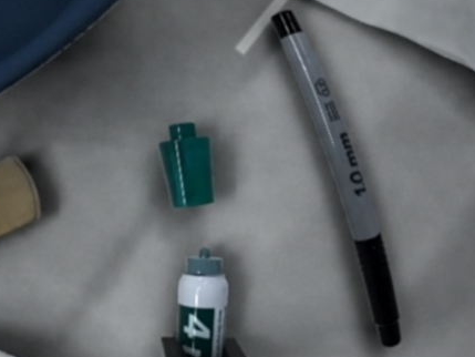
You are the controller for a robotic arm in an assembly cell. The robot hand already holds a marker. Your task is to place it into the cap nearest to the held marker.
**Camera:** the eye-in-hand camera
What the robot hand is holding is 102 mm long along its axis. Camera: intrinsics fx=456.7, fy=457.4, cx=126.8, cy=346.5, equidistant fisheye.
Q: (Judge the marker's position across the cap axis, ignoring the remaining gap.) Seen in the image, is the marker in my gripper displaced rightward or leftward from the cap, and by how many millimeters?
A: Rightward, 2.0 mm
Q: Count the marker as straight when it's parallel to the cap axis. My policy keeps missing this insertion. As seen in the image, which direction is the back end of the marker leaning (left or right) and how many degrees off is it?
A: Left, 9.1 degrees
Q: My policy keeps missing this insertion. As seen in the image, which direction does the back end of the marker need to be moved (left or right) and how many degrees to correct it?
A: Right, 9.1 degrees
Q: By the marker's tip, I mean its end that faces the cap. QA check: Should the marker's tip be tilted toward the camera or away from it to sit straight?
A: The tip should be tilted 6.4° toward the camera.
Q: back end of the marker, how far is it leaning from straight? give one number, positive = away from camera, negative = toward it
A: -6.4°
